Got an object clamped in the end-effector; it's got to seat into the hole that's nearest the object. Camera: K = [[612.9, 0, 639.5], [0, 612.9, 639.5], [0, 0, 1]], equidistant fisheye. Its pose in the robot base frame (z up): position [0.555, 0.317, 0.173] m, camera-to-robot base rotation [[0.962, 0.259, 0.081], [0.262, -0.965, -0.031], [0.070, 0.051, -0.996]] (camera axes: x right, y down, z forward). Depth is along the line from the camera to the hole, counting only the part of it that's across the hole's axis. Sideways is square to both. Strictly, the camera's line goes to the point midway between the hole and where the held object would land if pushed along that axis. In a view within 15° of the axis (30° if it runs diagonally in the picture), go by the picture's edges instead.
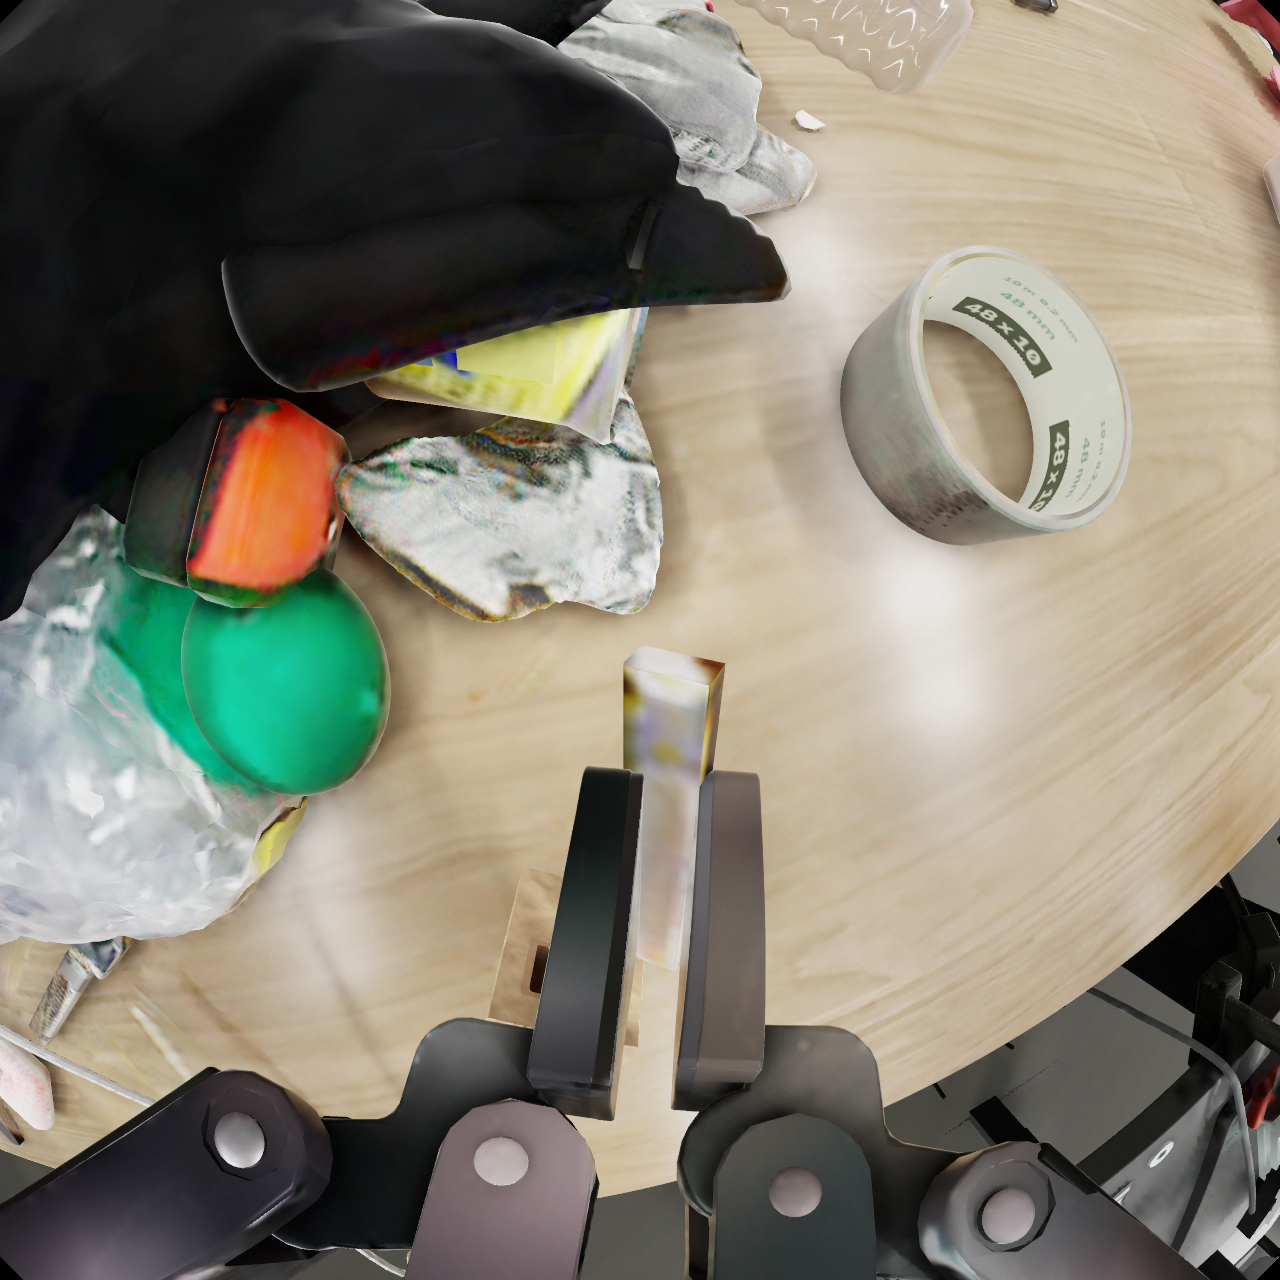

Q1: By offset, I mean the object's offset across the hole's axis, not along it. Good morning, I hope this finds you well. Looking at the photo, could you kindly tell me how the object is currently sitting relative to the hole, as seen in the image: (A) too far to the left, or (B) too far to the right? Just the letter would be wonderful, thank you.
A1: B
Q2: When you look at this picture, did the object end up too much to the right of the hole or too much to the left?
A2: right
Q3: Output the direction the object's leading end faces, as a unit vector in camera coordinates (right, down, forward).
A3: [-0.01, 0.86, 0.52]
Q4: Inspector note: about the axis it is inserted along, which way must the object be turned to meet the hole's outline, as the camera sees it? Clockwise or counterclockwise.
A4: counterclockwise
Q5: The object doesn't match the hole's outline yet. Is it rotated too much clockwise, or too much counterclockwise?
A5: It's rotated too much clockwise.
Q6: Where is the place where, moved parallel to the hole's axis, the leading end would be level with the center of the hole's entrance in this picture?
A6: (633, 987)
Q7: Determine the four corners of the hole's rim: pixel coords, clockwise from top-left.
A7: (537, 944), (619, 961), (614, 1008), (528, 991)
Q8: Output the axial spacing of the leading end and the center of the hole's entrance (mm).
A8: 13 mm
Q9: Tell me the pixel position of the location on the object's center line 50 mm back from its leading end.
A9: (666, 717)
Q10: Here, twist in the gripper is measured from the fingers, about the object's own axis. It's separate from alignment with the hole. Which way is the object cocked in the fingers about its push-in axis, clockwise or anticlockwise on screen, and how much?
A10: clockwise, 22.5°
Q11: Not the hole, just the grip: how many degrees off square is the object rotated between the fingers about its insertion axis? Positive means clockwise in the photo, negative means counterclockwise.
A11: 22.5°
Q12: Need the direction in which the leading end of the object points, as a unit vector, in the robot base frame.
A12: [0.25, -0.84, -0.47]
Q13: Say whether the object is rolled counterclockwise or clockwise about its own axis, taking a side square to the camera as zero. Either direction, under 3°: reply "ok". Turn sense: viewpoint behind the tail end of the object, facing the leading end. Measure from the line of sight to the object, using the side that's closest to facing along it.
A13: clockwise
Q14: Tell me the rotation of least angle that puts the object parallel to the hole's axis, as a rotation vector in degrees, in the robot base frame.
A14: [-1, 7, -13]
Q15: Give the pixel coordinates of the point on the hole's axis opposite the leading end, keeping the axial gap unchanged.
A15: (590, 942)
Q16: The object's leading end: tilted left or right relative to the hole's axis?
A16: right
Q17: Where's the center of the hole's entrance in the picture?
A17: (575, 976)
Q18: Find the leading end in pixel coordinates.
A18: (654, 954)
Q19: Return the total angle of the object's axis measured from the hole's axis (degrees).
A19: 14.8°
